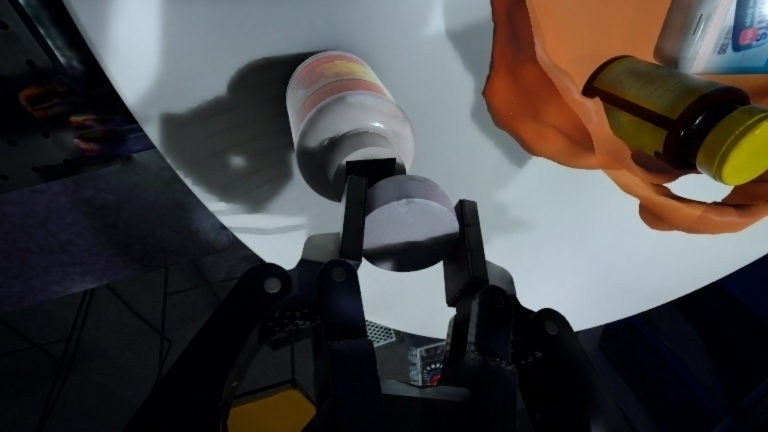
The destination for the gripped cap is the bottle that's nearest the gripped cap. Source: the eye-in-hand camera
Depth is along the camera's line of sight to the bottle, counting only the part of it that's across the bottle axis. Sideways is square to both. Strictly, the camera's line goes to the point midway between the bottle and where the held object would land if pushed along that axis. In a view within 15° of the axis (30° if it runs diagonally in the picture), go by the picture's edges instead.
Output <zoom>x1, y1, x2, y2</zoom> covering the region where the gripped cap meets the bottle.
<zoom>260, 70, 470, 280</zoom>
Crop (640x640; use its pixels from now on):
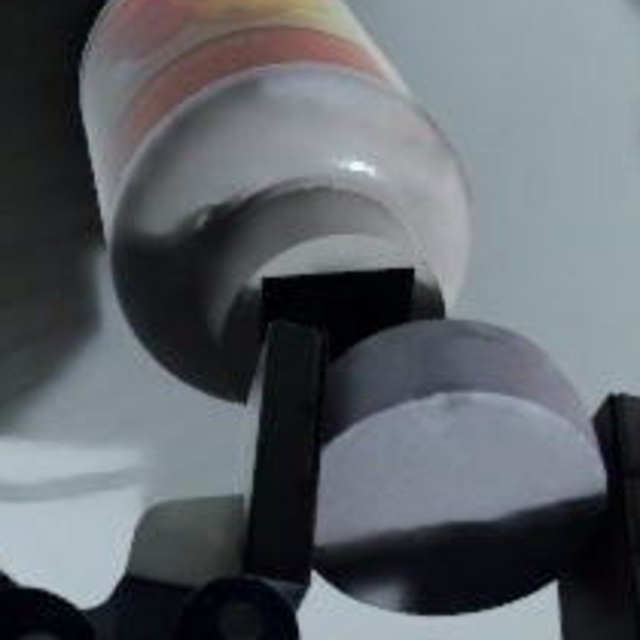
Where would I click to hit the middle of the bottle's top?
(335, 338)
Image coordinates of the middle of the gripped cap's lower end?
(438, 428)
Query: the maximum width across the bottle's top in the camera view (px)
233
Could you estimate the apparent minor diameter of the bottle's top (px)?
189
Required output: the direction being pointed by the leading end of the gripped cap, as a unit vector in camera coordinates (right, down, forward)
[-0.05, -0.67, 0.74]
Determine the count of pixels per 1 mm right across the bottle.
7.3
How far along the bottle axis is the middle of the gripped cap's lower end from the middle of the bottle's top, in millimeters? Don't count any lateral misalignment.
14.2 mm
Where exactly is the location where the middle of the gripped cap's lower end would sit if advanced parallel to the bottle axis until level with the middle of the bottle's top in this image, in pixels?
(408, 369)
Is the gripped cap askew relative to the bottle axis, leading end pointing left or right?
right
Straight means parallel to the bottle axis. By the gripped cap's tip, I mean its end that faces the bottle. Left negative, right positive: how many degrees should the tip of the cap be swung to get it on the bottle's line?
-13°
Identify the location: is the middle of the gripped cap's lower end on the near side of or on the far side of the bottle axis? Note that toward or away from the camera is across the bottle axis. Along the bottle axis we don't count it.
far side
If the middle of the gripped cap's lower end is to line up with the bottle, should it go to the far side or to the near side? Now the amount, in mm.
10.4 mm to the near side
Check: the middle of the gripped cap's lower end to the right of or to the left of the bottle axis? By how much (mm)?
7.4 mm right
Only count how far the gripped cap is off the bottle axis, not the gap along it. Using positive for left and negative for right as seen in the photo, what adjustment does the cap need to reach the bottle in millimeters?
+7.4 mm
